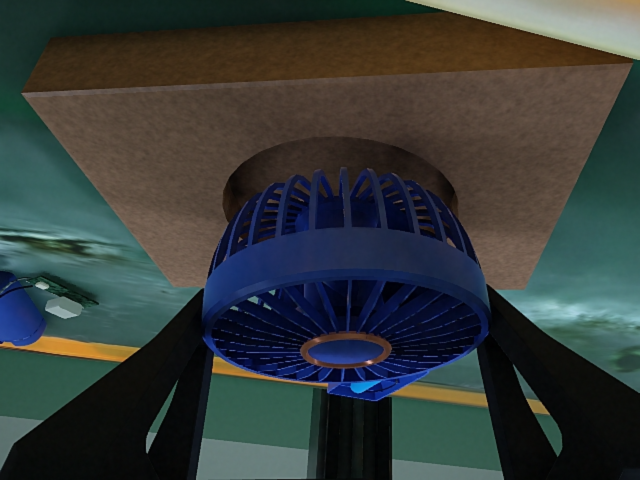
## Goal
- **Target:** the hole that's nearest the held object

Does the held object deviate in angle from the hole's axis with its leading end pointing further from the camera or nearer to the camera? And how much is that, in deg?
1° further

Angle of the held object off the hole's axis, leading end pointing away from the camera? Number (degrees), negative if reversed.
1

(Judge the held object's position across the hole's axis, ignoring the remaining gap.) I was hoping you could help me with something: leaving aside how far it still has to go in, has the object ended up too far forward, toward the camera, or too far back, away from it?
forward

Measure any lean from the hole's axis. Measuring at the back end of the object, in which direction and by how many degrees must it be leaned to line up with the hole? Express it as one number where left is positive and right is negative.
+5°
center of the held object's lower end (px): (340, 220)
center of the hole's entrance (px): (339, 218)
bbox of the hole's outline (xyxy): [222, 136, 458, 273]
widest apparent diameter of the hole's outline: 237 px
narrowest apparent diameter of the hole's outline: 136 px
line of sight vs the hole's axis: 56°
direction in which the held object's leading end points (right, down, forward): [-0.01, -0.84, 0.54]
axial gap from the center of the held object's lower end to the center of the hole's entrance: 4.4 mm
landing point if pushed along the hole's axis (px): (341, 210)
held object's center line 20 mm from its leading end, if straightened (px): (337, 271)
